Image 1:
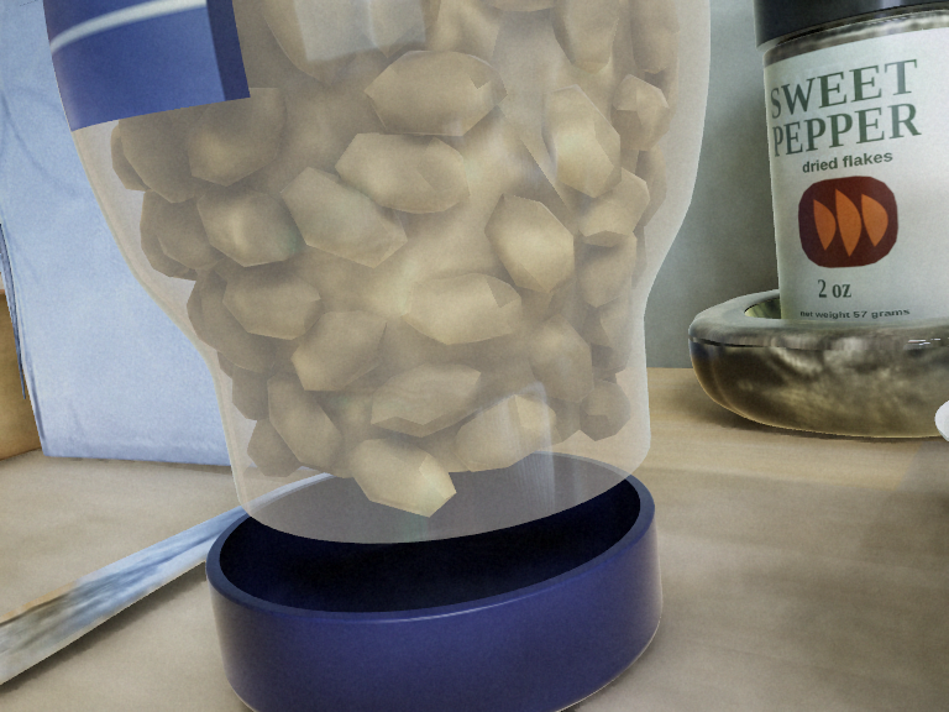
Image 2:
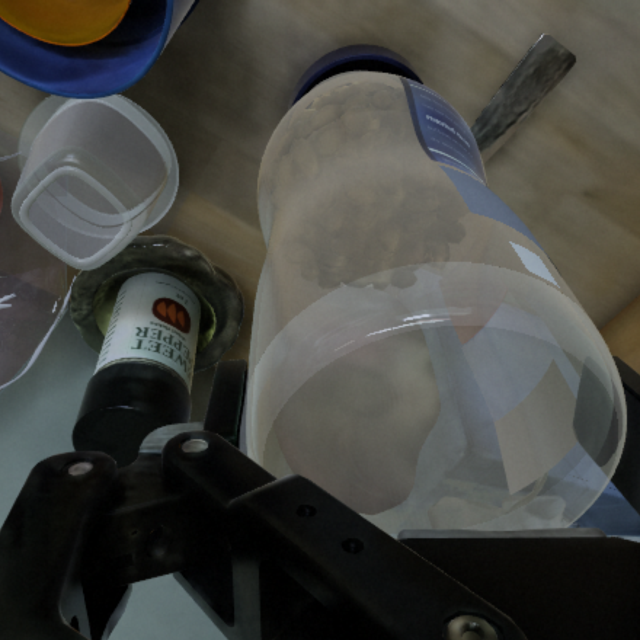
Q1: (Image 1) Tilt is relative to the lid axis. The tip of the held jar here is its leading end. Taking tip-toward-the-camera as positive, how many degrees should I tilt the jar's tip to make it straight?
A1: 3 degrees
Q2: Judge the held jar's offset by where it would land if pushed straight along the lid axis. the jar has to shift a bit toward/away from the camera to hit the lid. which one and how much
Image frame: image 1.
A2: toward, 1 mm
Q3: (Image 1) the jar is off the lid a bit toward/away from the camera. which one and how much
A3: away, 1 mm
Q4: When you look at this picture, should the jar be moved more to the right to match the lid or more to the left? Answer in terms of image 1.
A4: left
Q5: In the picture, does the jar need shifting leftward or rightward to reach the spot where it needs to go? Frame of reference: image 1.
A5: It needs shifting leftward.
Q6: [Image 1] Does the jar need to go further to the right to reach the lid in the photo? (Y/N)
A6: N
